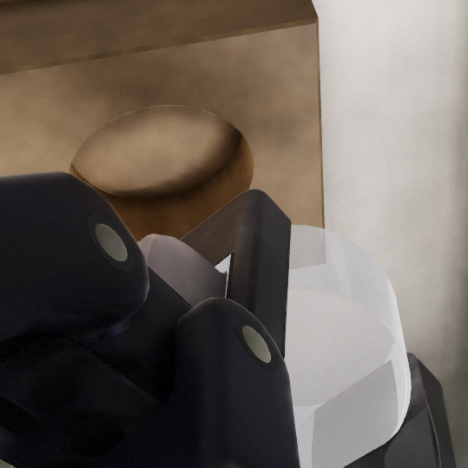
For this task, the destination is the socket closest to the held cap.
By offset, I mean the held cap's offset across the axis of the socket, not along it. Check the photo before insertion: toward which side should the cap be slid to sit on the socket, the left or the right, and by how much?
The left, 15.4 mm
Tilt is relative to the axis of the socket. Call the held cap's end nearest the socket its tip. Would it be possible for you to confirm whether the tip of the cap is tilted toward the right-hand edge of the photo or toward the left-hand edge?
It is tilted toward the right-hand edge.
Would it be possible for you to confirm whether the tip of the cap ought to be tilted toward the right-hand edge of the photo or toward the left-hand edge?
It ought to be tilted toward the left-hand edge.
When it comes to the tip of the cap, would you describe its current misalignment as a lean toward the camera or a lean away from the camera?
Away
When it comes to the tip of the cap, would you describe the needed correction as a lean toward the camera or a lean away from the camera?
Toward
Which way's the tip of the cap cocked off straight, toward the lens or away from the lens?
Away
